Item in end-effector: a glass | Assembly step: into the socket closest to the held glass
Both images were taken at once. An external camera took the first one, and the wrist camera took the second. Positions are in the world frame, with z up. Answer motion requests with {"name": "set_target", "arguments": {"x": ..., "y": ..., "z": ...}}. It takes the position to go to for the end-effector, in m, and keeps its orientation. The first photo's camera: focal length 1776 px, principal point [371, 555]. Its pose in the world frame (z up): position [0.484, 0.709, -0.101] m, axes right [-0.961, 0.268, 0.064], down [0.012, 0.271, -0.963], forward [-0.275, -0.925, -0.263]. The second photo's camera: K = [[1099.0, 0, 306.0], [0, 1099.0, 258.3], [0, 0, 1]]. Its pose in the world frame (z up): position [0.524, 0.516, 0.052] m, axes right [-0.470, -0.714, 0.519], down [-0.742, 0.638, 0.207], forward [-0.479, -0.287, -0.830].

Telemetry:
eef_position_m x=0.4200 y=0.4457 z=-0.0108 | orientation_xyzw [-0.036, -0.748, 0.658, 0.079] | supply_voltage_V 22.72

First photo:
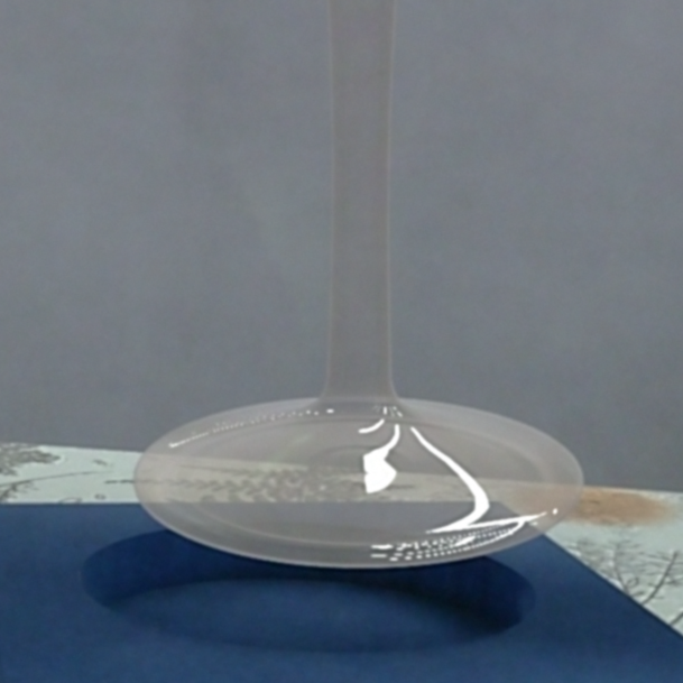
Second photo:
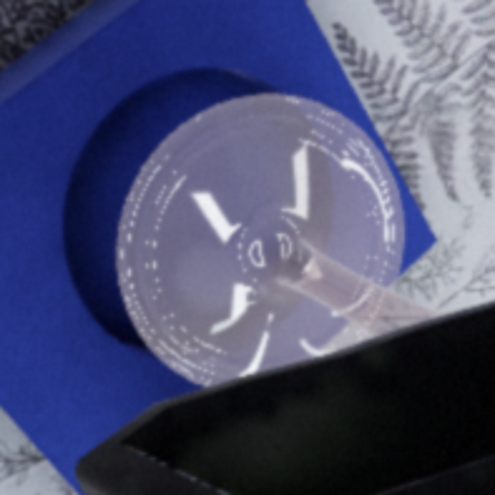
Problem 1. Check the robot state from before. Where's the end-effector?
x=0.4200 y=0.4457 z=-0.0108
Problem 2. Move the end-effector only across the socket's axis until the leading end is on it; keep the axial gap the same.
{"name": "set_target", "arguments": {"x": 0.4280, "y": 0.4493, "z": -0.0108}}
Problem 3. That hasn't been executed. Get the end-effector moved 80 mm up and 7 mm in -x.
{"name": "set_target", "arguments": {"x": 0.4130, "y": 0.4457, "z": 0.0692}}
